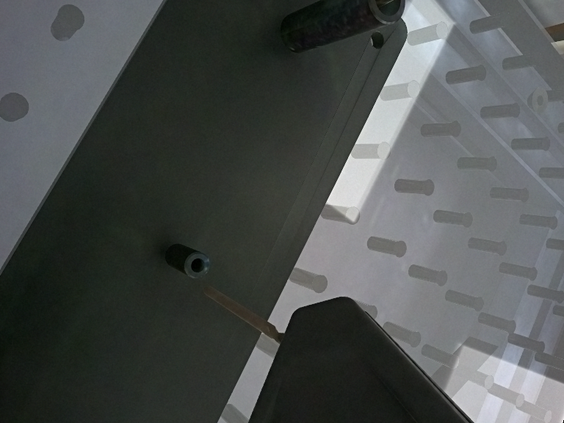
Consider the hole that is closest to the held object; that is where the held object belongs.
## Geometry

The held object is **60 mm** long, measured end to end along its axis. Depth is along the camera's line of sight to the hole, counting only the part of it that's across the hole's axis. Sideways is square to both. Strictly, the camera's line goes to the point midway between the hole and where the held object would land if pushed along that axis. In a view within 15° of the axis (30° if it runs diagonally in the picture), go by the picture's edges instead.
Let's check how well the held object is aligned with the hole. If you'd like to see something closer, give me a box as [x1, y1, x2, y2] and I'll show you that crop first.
[170, 240, 280, 350]
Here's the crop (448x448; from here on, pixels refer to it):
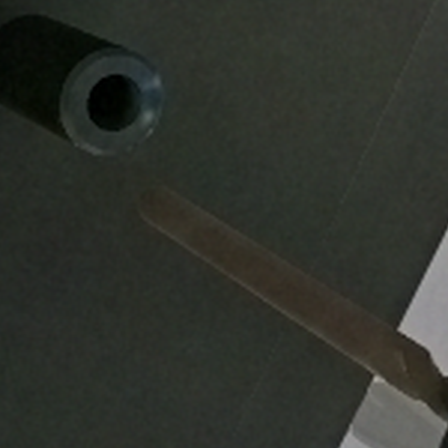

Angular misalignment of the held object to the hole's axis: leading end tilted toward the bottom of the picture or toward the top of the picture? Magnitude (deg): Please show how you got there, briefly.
Leading end at (155, 203)
30 mm back along its center line: (404, 365)
If it were straight, that would be at (405, 341)
The difference has a component of 22.2 px toward the bottom of the picture
At about 21.91 px/mm, that's 22.2 / 21.91 = 1.0 mm
Its back end leans asin(1.0 / 30) = 2° that way, so its leading end points toward the top of the picture
=> up, 2°

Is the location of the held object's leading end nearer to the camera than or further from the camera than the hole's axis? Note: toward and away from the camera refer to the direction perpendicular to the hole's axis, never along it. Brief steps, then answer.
Leading end at (155, 203), hole at (114, 103)
Gap along the axis ≈ 1.6 mm
Pushed straight in, it lands at (144, 197)
Its miss has a component of 70.2 px further from the camera
Scale that way ≈ 15.43 px/mm
Offset = 70.2 / 15.43 = 4.5 mm
=> further
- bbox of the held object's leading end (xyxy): [136, 184, 173, 222]
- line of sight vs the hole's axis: 24°
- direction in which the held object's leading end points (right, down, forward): [-0.51, -0.12, 0.85]
